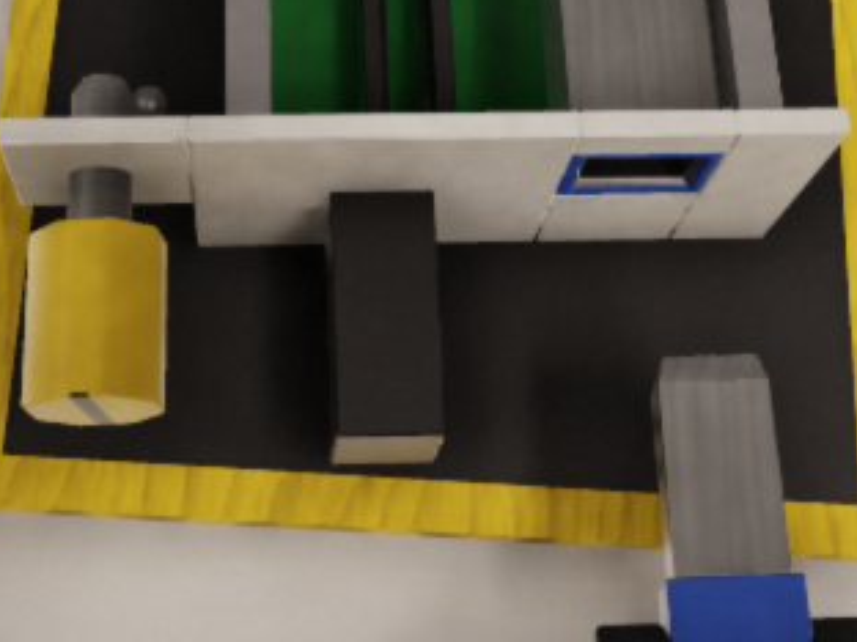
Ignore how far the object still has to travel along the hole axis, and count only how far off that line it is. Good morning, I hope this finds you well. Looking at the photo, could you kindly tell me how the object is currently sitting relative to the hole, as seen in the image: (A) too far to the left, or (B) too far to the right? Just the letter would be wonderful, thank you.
B

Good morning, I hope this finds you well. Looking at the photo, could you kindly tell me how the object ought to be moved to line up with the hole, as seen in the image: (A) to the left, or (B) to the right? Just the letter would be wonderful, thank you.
A

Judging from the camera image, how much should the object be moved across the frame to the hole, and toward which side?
5.1 mm toward the left

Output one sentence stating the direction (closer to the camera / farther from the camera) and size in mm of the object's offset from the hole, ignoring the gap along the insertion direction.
The object is 2.3 mm farther from the camera.

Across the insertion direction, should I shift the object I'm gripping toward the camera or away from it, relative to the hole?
I should shift it toward the camera.

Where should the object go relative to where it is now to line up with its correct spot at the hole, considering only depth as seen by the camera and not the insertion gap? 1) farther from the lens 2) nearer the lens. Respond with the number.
2
